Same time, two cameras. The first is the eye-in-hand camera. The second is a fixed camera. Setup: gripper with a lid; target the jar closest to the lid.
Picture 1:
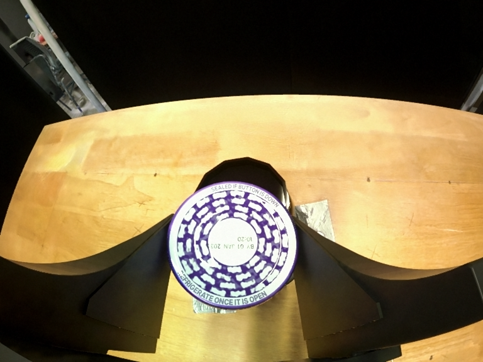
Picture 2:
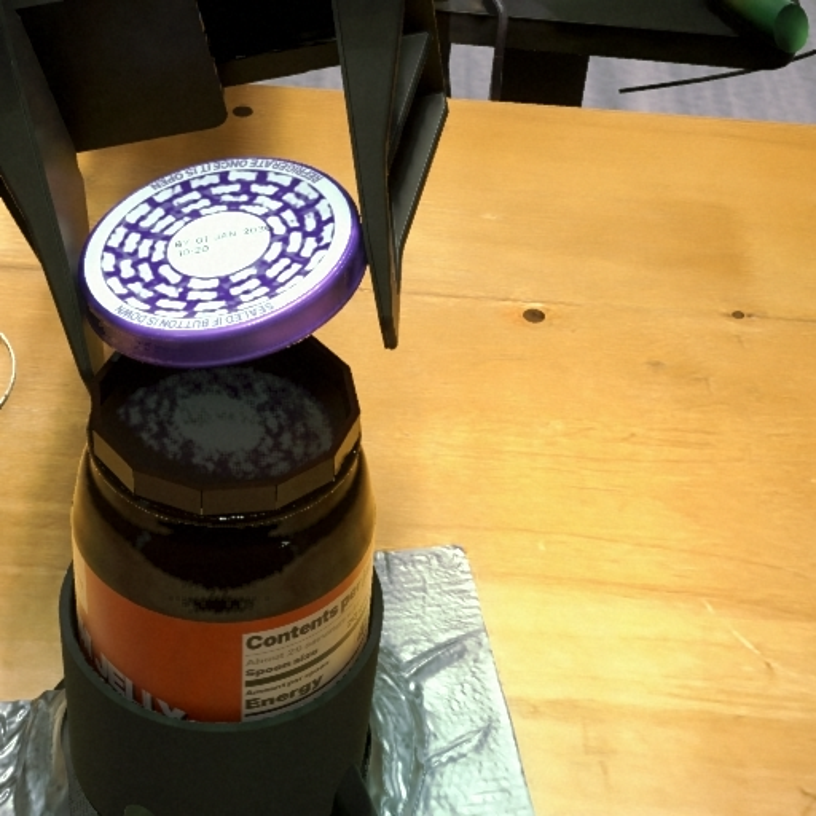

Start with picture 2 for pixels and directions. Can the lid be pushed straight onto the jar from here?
Not yet. Tilt the lid's top 12.5° right, pivoting on its leading end. Move the lid 30.4 mm toward the camera. Then guide it straight on.
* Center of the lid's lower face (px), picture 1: (232, 245)
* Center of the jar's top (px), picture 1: (238, 199)
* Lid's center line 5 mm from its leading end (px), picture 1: (232, 242)
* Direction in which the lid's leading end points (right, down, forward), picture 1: [-0.04, 0.47, 0.88]
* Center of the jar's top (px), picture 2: (225, 396)
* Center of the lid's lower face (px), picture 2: (226, 271)
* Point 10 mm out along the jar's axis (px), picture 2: (225, 361)
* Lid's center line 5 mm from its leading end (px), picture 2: (221, 254)
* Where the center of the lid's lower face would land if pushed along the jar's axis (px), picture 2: (226, 311)
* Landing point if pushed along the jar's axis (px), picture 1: (237, 249)
